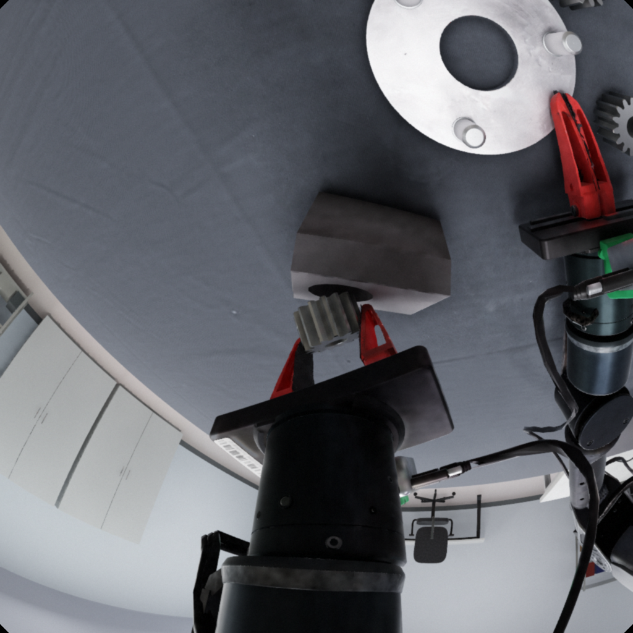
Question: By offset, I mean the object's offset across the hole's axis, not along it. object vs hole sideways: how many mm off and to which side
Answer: 10.0 mm, left
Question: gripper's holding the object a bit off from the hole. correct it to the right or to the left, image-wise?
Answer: to the right
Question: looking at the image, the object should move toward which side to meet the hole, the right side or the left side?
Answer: the right side
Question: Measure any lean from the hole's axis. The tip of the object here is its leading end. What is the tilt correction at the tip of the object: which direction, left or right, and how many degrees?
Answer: Right, 25°
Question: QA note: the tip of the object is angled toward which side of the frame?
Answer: Left
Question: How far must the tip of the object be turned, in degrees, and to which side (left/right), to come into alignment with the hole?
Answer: 25 degrees, right
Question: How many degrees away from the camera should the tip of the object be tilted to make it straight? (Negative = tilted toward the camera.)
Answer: -7°
